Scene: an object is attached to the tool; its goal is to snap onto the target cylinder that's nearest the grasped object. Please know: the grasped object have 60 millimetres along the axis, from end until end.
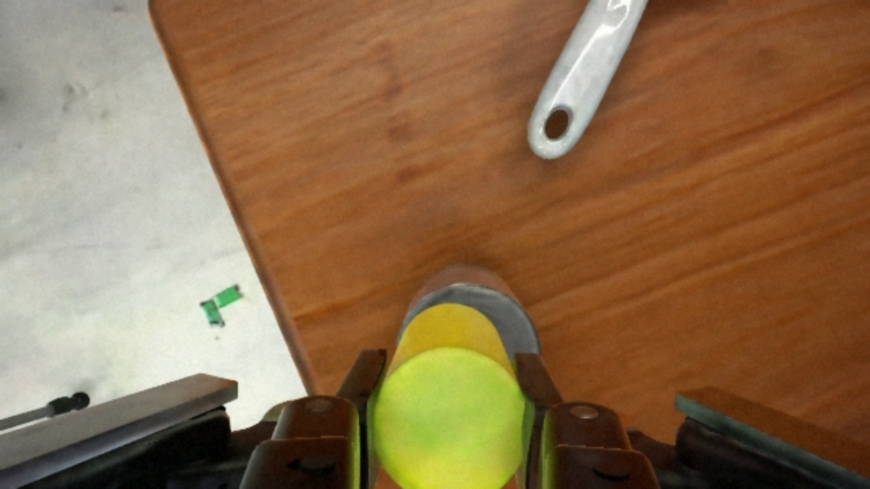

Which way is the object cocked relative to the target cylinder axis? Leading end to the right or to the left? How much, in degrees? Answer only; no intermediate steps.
0°
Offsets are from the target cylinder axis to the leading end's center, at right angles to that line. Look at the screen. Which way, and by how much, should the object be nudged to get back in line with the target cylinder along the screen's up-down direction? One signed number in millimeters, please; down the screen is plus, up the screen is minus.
+2.1 mm
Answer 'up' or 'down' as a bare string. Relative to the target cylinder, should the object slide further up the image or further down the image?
down
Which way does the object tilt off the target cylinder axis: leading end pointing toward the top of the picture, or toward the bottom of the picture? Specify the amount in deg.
1° down
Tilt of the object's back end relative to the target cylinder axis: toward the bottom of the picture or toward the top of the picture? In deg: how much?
1° up
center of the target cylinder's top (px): [467, 357]
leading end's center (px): [450, 354]
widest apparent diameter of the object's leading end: 103 px
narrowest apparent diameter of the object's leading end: 101 px
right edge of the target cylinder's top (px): [541, 357]
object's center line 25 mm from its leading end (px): [450, 377]
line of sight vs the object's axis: 13°
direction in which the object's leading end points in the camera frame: [0.03, -0.04, 1.00]
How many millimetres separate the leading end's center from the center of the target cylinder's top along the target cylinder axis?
Can't tell exactly from nearly end-on: probably 2 to 21 mm. A look from the side would help.
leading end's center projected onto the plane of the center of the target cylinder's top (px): [450, 349]
